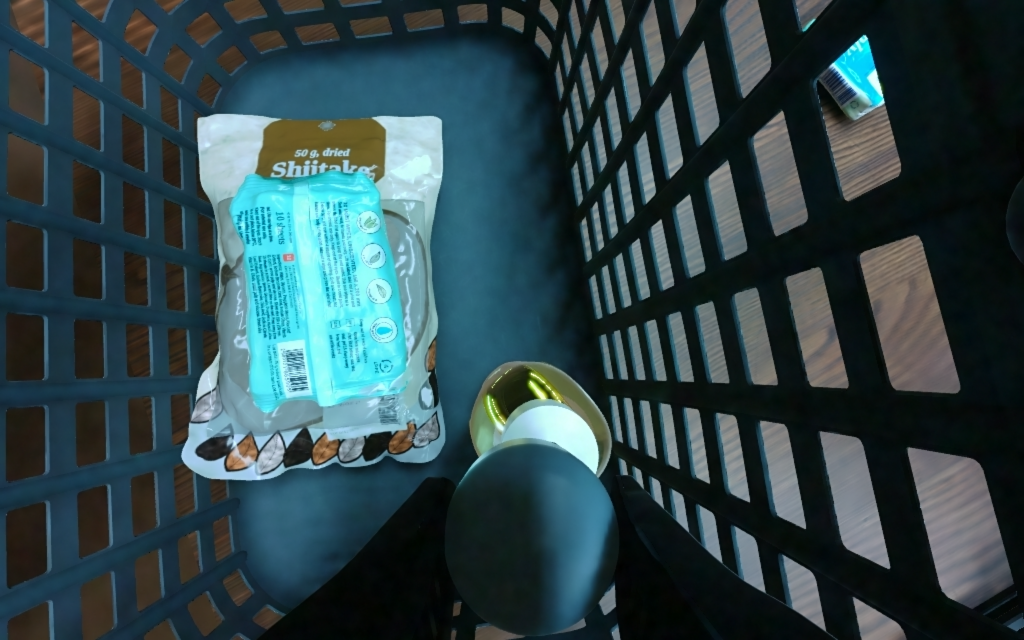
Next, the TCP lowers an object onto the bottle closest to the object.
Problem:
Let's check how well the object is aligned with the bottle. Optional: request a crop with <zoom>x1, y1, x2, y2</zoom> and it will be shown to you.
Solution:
<zoom>310, 290, 650, 630</zoom>
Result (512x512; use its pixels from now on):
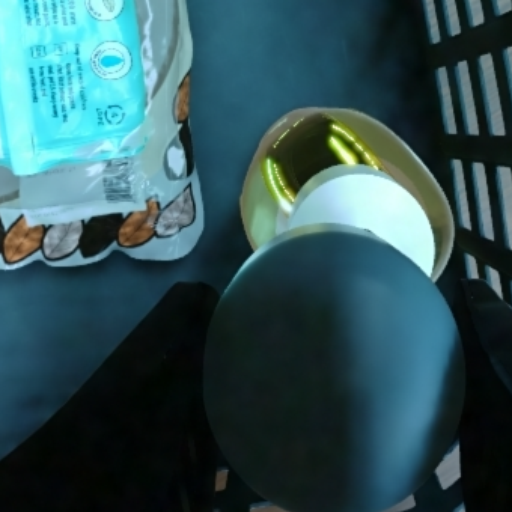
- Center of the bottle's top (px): (360, 250)
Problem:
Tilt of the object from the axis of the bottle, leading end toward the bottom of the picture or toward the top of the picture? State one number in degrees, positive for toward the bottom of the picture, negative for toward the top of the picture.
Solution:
7
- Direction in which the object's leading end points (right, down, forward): [0.00, 0.23, 0.97]
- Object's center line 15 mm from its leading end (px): (331, 359)
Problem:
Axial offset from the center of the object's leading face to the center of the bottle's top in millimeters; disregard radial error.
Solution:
Hard to tell when looking along the axis: about 8 to 21 mm. A look from the side would help.
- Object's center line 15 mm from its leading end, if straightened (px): (331, 374)
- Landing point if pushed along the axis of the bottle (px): (325, 301)
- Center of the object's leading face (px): (327, 336)
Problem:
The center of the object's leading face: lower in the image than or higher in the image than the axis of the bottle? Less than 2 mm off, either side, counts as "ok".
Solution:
Lower
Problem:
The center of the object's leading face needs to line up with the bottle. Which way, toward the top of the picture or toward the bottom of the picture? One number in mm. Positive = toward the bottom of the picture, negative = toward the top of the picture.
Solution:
-9.2
